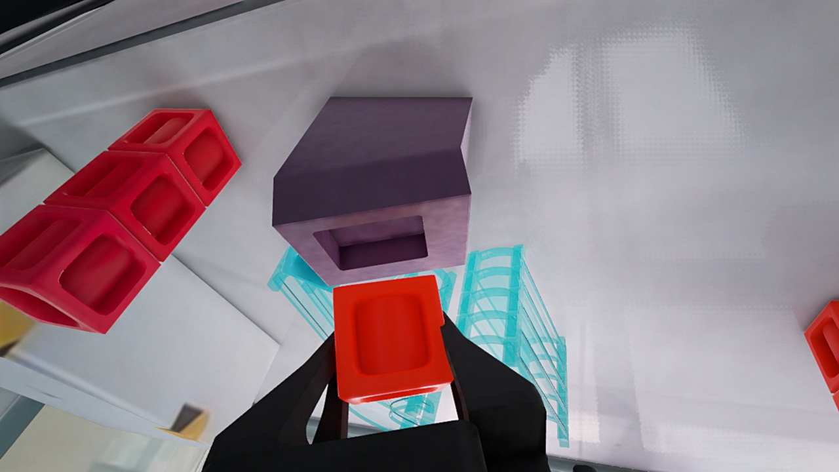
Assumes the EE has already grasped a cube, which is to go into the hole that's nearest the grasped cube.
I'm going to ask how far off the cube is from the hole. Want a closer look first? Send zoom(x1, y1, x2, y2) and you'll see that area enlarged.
zoom(190, 120, 510, 440)
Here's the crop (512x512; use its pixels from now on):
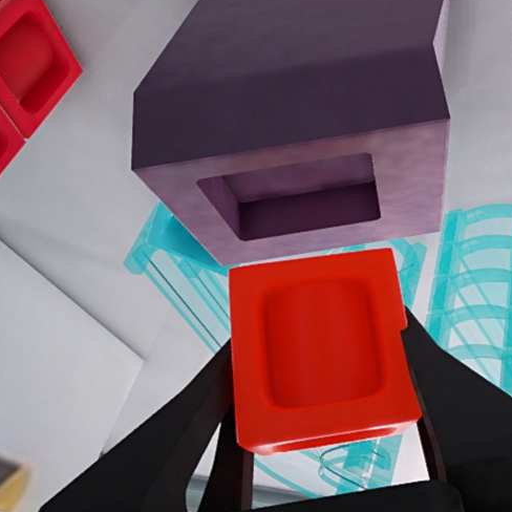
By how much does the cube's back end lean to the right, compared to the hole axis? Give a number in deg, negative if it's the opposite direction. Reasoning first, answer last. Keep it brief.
Leading end at (313, 280)
30 mm back along its center line: (326, 384)
If it were straight, that would be at (324, 384)
The difference has a component of 1.4 px to the right
At about 3.67 px/mm, that's 1.4 / 3.67 = 0.4 mm
Its back end leans asin(0.4 / 30) = 1° that way, so its leading end points to the left
Final answer: 1
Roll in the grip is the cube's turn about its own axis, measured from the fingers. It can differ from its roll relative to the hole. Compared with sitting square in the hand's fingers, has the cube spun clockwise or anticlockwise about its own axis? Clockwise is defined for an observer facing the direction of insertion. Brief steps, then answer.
Across its leading end, its midline runs from (238, 290) to (387, 270)
Square in the fingers, that would run from (240, 292) to (387, 267)
So it's rolled about 7° clockwise
Final answer: clockwise
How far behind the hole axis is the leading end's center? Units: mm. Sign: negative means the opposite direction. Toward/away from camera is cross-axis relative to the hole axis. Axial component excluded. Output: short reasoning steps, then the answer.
Leading end at (313, 280), hole at (298, 202)
Gap along the axis ≈ 24.7 mm
Pushed straight in, it lands at (305, 204)
Its miss has a component of 3.2 px away from the viewer
Scale that way ≈ 1.36 px/mm
Offset = 3.2 / 1.36 = 2.4 mm
Final answer: 2.4
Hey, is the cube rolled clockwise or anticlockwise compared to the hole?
clockwise
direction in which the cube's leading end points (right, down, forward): [-0.15, -0.89, 0.43]
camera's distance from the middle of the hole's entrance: 19.1 cm
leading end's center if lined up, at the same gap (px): (306, 278)
